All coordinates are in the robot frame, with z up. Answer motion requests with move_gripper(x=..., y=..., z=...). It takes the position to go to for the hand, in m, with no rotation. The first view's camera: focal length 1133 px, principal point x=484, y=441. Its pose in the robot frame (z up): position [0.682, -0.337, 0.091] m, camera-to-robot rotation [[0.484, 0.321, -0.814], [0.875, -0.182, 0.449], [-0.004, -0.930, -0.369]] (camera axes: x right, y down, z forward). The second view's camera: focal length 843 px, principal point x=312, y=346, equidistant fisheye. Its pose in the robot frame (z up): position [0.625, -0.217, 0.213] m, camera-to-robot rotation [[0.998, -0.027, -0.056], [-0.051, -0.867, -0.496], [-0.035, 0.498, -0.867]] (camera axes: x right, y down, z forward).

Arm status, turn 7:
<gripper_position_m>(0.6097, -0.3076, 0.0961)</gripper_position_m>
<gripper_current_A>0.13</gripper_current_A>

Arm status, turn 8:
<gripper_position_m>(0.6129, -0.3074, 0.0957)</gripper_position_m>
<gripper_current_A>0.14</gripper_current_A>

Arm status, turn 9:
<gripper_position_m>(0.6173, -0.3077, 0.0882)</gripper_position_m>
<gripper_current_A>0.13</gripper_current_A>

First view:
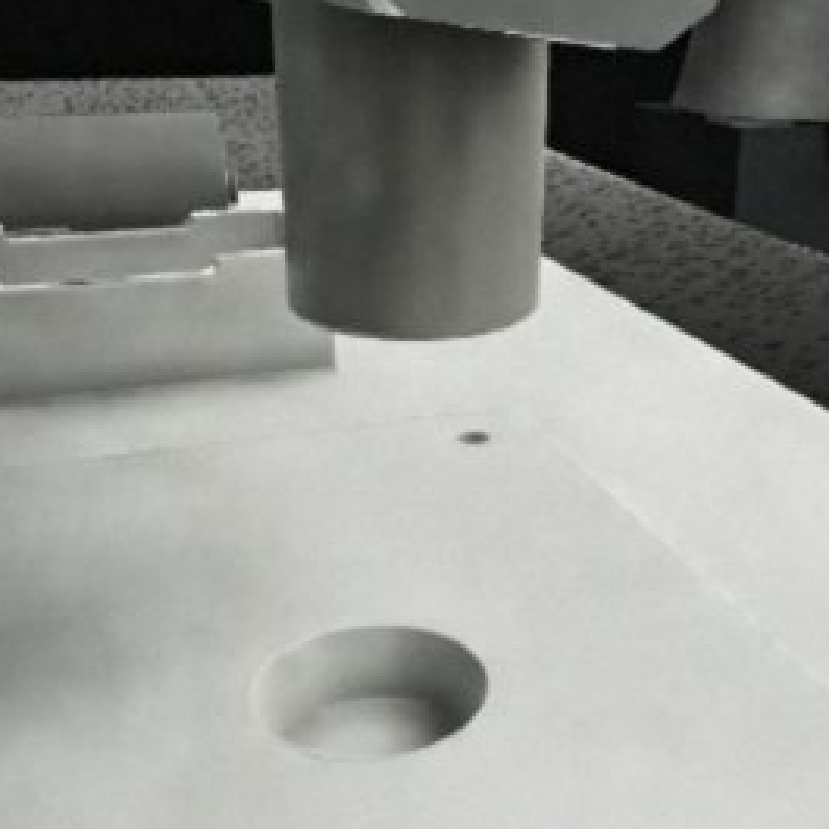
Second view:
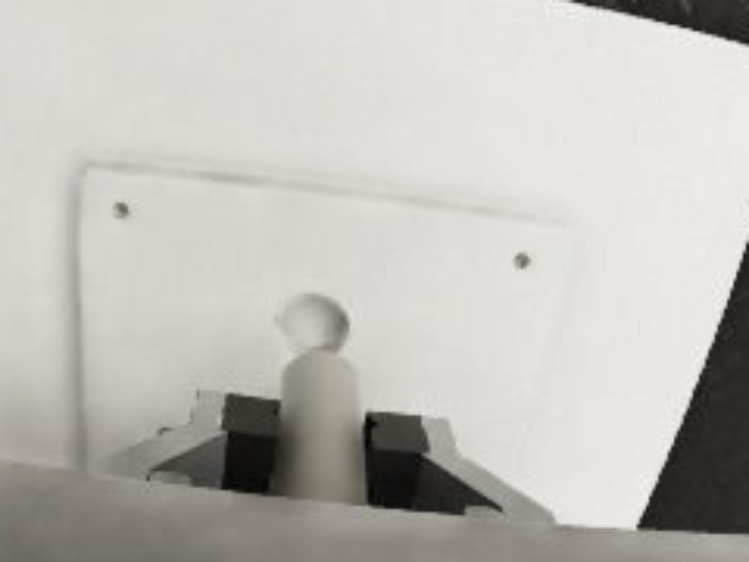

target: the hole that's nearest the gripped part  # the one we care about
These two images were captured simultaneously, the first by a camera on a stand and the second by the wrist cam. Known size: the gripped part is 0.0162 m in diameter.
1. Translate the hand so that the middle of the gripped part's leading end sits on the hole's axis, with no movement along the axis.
move_gripper(x=0.6144, y=-0.3108, z=0.0882)

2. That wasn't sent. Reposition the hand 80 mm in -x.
move_gripper(x=0.5373, y=-0.3077, z=0.0882)

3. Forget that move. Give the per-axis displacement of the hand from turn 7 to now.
(0.0076, -0.0001, -0.0079)

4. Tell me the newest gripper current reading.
0.13 A
